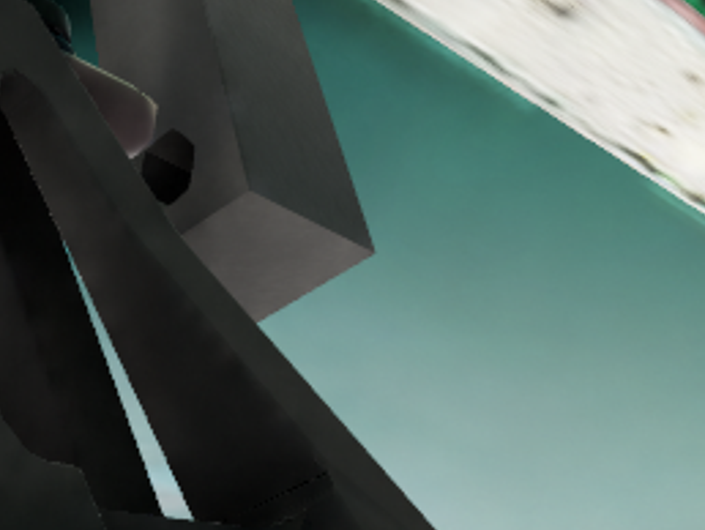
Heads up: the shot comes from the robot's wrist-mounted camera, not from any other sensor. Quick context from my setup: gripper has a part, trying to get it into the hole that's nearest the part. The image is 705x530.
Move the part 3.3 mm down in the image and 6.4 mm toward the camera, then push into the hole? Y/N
No. That move goes the wrong way. Move the part 3.3 mm down in the image and 6.4 mm away from the camera. Then slide it straight in.
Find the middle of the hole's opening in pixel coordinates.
[166, 169]
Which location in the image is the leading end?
[139, 128]
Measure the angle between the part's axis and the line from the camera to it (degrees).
52
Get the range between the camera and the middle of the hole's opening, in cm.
17.0 cm
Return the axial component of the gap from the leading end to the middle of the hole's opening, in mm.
12.5
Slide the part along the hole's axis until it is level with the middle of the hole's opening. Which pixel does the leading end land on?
[203, 160]
